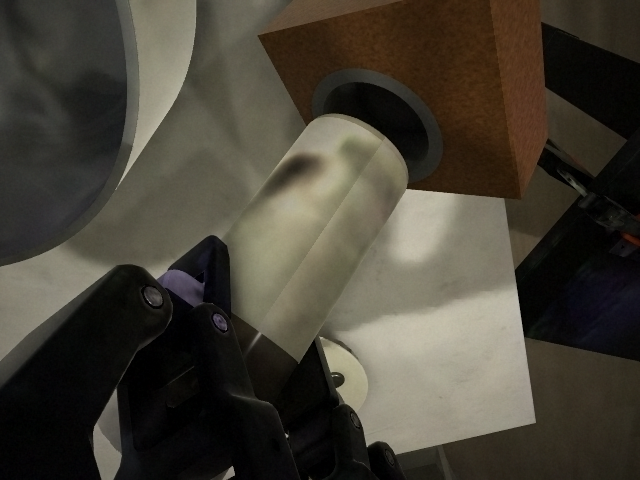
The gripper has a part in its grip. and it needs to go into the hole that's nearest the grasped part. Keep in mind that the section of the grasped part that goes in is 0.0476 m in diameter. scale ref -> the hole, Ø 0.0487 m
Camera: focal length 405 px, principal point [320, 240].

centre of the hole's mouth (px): [373, 132]
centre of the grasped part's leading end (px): [358, 155]
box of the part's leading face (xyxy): [311, 111, 410, 193]
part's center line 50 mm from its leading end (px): [288, 252]
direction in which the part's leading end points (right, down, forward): [0.54, -0.78, 0.32]
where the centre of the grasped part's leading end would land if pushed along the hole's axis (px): [374, 133]

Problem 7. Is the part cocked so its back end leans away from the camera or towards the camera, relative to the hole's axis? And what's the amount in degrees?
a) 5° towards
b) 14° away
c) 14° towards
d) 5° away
d

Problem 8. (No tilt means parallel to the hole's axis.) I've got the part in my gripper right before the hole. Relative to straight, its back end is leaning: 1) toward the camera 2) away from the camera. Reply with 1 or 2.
2

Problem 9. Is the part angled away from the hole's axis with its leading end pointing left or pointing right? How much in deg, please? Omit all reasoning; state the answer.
right, 1°

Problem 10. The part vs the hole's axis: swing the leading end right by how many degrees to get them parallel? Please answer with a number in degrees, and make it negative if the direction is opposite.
-1
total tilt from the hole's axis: 5°
